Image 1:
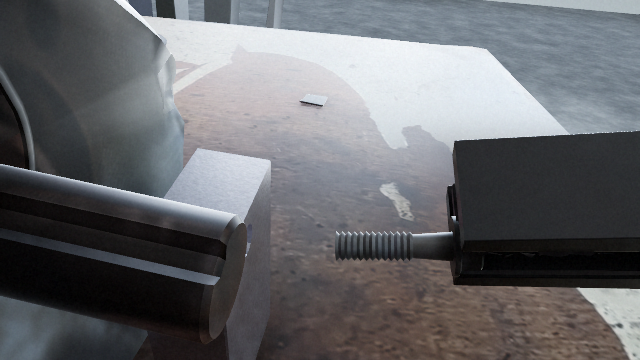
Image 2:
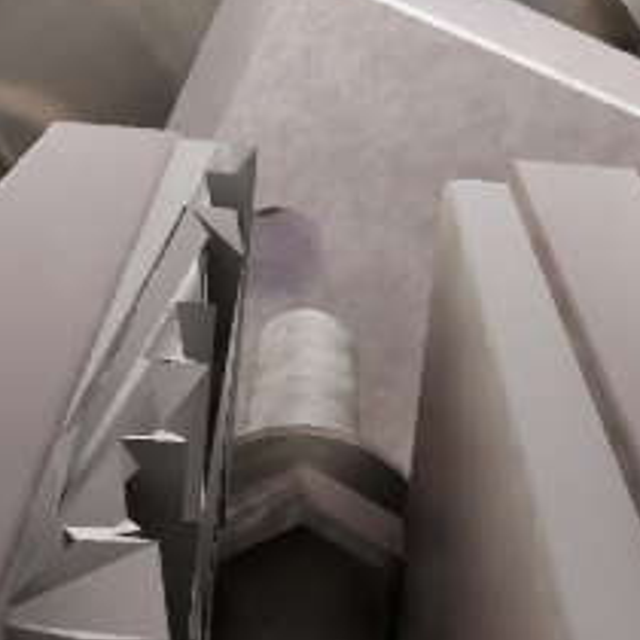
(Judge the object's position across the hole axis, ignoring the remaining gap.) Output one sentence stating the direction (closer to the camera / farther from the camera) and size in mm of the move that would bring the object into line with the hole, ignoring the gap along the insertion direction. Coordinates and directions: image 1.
Move it 1 mm closer to the camera.
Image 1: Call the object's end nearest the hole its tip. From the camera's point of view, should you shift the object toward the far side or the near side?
The near side
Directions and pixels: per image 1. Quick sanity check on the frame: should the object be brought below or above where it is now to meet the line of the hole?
Below
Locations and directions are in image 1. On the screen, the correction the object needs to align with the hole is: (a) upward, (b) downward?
(b) downward
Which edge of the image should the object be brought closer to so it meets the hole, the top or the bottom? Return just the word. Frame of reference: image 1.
bottom
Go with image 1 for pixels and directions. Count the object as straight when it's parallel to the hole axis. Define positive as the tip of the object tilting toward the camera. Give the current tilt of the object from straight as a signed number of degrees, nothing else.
-4
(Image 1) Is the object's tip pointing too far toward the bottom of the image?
Yes
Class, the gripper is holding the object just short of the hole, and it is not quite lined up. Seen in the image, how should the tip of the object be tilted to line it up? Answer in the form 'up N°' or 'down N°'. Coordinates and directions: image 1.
up 10°
